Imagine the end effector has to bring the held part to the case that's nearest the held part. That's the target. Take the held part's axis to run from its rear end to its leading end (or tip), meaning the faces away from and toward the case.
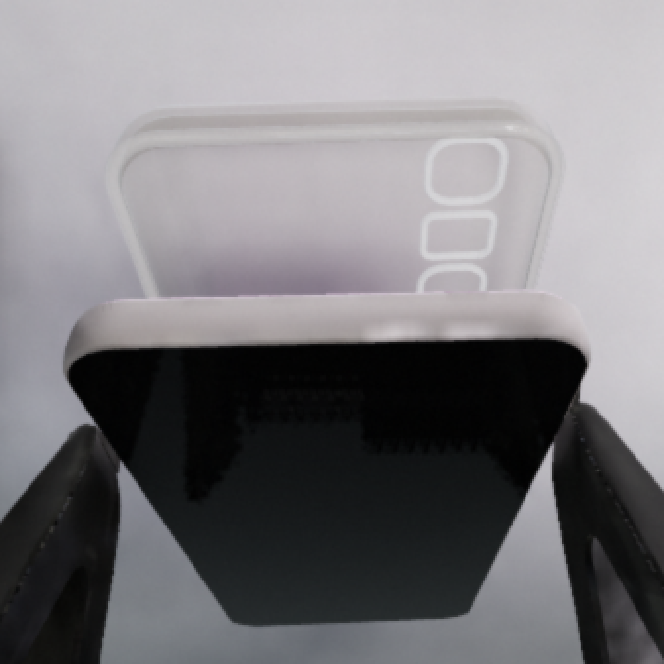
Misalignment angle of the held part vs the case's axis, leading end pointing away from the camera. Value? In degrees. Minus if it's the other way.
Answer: -5
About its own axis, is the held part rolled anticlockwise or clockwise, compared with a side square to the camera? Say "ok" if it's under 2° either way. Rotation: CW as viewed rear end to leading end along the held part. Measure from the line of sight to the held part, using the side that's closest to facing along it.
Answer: ok
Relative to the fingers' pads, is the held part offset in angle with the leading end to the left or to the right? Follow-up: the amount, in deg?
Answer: 0°
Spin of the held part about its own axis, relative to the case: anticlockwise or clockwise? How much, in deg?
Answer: 1° clockwise
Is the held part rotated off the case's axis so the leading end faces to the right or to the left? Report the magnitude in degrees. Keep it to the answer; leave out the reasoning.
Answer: 1° right
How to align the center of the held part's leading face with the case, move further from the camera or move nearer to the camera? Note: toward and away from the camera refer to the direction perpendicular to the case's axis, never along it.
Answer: Nearer
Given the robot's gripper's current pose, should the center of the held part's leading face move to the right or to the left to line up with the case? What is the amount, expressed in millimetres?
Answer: 2.0 mm right
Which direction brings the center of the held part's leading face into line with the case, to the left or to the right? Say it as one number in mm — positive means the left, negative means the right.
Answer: -2.0
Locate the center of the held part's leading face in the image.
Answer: (344, 500)
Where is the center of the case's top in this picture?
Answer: (350, 411)
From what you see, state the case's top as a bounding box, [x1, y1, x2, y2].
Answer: [79, 120, 582, 551]
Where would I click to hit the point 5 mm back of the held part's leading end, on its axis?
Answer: (344, 522)
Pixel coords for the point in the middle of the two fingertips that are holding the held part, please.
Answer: (338, 433)
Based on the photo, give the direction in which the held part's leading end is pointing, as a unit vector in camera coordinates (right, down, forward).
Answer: [-0.04, -0.79, 0.61]
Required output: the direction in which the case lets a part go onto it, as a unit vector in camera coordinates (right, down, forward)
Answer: [-0.05, -0.74, 0.67]
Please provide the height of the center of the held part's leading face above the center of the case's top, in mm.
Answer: 20.4
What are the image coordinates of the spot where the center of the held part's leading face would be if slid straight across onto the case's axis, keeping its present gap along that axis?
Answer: (353, 491)
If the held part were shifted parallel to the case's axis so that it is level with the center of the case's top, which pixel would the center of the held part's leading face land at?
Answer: (342, 421)
